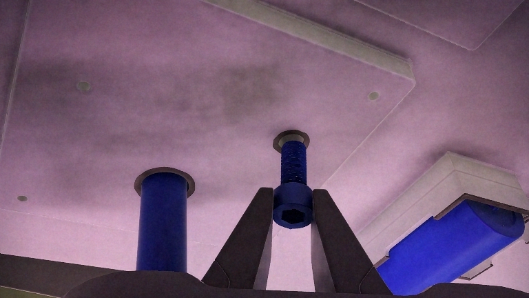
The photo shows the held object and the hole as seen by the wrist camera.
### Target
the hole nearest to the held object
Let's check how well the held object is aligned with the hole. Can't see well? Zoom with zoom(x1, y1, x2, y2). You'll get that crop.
zoom(230, 110, 360, 240)
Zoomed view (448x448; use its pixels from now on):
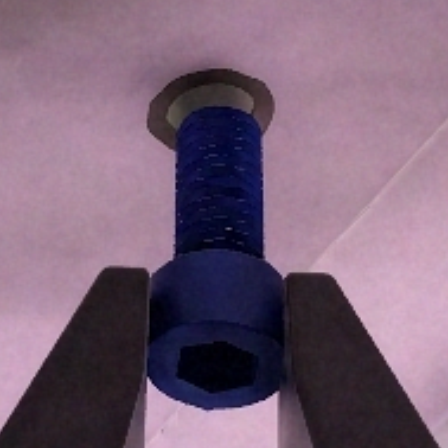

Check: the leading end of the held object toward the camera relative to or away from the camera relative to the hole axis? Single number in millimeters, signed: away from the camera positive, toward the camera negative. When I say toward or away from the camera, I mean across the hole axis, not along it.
-1.7

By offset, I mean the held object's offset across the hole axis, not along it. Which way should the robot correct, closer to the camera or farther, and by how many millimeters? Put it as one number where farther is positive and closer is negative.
+1.7 mm

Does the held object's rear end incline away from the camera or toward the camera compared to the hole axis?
toward

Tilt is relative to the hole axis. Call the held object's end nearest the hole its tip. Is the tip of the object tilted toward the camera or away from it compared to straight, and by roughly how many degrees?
Away from the camera, 5°
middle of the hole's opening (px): [210, 113]
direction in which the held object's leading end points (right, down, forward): [0.06, -0.71, 0.70]
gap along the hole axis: 3.9 mm
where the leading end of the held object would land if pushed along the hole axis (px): [213, 101]
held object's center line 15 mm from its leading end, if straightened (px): [241, 254]
